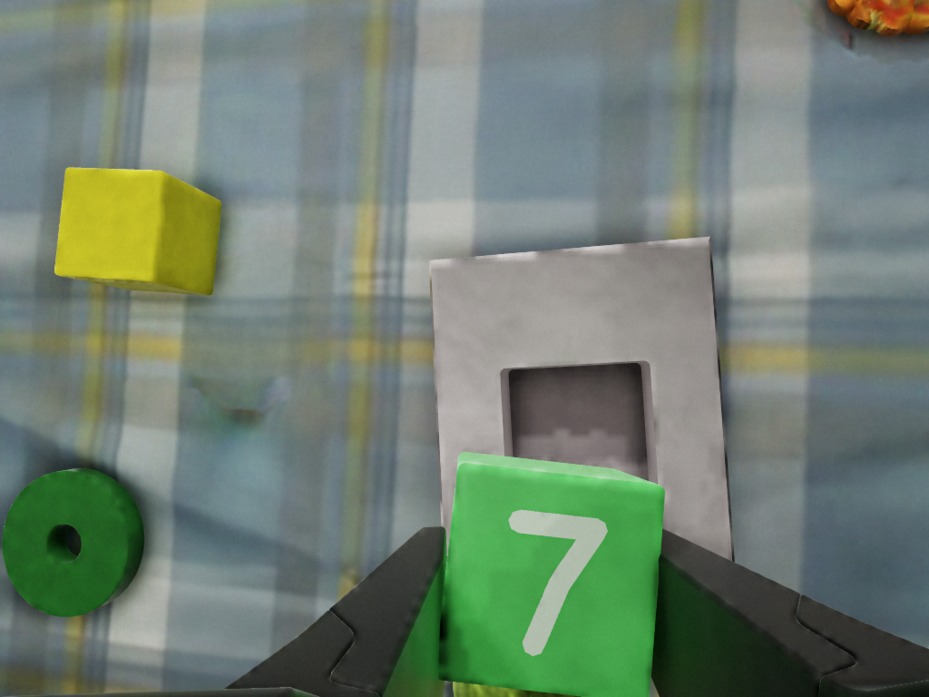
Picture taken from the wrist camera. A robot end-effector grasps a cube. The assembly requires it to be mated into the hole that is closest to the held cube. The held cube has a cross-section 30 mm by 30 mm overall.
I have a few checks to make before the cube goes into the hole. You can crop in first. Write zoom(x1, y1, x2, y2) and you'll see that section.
zoom(260, 167, 790, 697)
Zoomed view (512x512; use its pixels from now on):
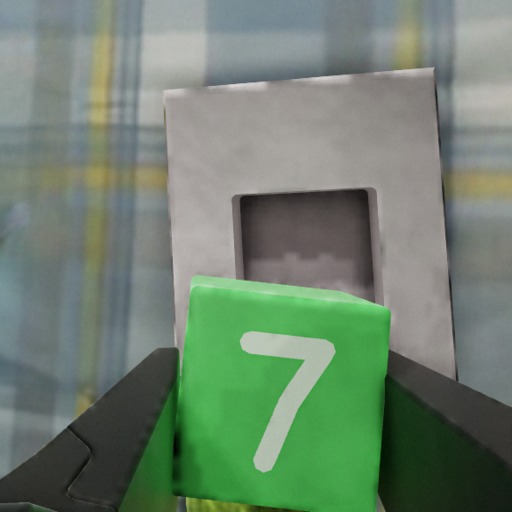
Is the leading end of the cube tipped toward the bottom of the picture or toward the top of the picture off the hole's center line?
Down
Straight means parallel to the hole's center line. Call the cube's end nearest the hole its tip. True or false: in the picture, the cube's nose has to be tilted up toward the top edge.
True
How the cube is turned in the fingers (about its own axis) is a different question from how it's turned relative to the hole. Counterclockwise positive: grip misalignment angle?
-8°
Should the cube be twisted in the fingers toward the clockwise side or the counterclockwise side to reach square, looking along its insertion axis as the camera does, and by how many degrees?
the counterclockwise side, 8 degrees
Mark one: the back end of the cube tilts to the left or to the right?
right
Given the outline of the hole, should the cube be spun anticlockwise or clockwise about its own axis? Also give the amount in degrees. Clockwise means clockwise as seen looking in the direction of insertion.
9 deg anticlockwise
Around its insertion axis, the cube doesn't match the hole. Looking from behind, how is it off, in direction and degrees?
Clockwise by 9°
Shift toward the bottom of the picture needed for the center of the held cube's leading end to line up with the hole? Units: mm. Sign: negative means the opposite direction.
-17.4
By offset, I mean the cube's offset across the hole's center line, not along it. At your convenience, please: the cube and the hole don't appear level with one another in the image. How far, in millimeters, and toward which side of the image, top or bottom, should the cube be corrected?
Toward the top, 17.4 mm
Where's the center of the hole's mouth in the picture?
[306, 262]
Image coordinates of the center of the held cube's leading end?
[260, 360]
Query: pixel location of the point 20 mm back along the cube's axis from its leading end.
[273, 385]
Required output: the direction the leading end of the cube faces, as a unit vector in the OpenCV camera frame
[0.00, 0.10, 0.99]
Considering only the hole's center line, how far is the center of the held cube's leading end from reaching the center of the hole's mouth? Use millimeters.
Unclear from nearly end-on: about 8 to 23 mm. A look from the side would help.
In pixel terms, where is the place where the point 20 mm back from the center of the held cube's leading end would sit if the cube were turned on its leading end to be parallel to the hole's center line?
[252, 391]
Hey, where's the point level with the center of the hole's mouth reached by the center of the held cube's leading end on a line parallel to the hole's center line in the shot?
[265, 341]
